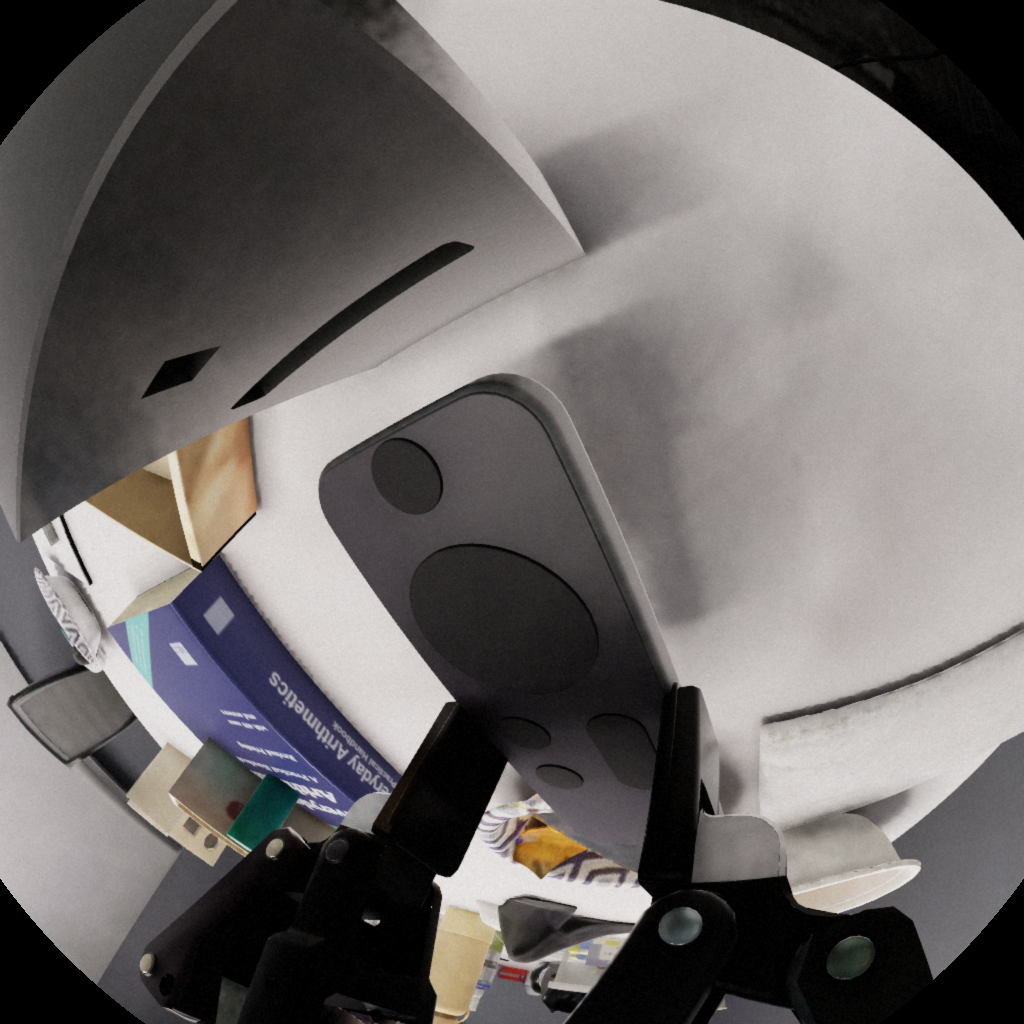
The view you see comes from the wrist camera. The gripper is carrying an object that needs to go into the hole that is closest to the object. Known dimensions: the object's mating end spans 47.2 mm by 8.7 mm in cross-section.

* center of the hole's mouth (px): (329, 333)
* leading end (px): (395, 422)
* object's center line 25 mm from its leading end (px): (473, 557)
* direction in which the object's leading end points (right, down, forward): [-0.45, -0.84, -0.31]
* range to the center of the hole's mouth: 6.8 cm
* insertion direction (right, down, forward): [-0.43, -0.84, -0.32]
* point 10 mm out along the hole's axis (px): (358, 390)
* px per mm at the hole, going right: 6.7
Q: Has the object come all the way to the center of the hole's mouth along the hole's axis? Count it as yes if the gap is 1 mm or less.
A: no
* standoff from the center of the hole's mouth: 17.0 mm
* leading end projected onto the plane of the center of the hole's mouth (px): (344, 324)
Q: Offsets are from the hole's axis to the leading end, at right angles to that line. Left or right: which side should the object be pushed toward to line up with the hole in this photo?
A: left
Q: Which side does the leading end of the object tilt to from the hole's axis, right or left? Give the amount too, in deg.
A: 1 degree left
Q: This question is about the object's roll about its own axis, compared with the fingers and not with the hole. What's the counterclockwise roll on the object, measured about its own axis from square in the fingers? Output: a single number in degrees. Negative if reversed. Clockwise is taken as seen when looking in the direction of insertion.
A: 2
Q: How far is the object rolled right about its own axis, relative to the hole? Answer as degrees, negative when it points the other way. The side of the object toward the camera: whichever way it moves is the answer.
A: -6
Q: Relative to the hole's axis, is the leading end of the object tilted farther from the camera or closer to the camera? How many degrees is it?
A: 1 degree farther
